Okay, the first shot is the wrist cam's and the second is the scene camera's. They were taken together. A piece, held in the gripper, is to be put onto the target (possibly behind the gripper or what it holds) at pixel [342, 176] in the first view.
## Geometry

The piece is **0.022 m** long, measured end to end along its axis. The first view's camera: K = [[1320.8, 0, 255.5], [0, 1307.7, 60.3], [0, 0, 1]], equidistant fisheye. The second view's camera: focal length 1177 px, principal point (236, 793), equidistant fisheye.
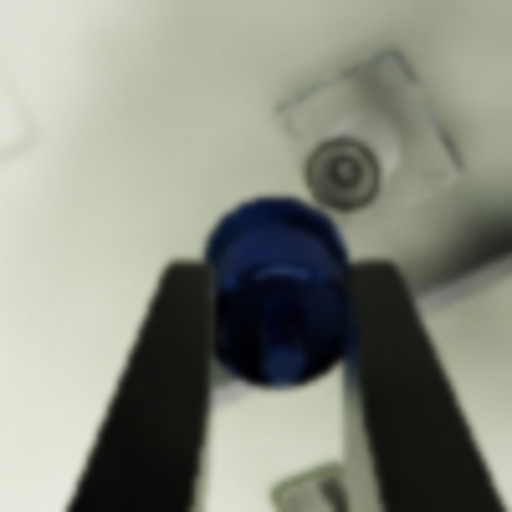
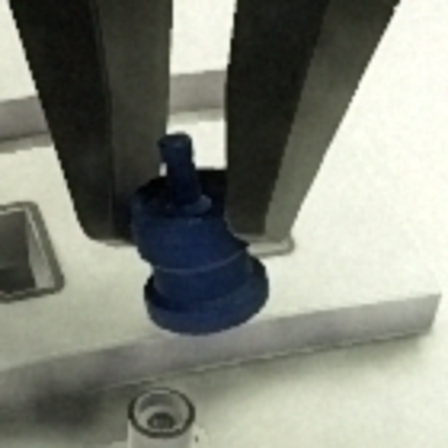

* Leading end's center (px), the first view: (275, 260)
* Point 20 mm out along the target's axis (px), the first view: (304, 226)
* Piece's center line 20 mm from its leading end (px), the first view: (282, 357)
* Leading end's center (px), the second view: (208, 301)
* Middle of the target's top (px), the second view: (161, 410)
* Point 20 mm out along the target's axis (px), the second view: (166, 295)
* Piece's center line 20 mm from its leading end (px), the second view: (177, 152)
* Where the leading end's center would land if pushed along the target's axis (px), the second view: (202, 386)
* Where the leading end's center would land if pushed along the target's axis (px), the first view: (306, 220)
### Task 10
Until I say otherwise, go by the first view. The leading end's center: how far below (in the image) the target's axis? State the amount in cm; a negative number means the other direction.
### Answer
0.5
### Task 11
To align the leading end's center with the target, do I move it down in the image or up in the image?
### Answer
Up
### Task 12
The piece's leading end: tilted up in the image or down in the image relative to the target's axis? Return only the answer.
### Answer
Up
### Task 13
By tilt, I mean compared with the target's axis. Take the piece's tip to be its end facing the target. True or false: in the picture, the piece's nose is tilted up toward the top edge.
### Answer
True
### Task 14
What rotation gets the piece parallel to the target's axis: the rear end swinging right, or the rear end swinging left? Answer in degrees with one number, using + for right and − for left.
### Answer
-15
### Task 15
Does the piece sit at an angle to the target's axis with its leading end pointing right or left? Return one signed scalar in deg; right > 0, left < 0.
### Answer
-15
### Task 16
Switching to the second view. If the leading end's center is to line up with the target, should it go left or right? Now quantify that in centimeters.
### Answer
Left, 0.5 cm
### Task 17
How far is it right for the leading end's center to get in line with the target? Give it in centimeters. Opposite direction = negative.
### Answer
-0.5
